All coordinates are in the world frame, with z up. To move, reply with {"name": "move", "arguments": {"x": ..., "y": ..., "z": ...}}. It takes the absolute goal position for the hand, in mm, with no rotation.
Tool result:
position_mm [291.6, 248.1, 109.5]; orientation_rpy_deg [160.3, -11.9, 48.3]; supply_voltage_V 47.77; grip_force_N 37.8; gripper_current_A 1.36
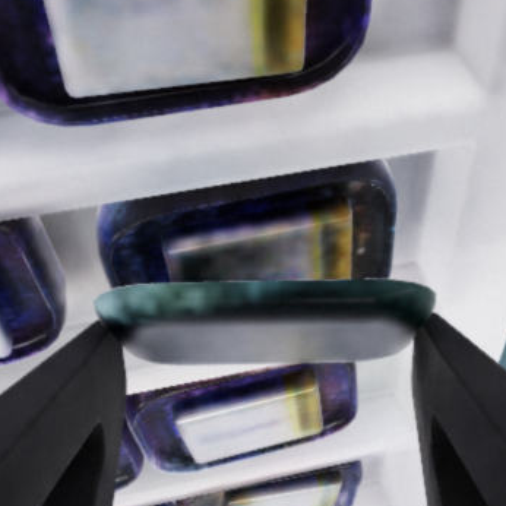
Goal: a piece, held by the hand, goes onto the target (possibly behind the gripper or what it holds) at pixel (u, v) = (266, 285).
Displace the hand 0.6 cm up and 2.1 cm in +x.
{"name": "move", "arguments": {"x": 312.6, "y": 248.1, "z": 115.5}}

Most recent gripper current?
1.36 A
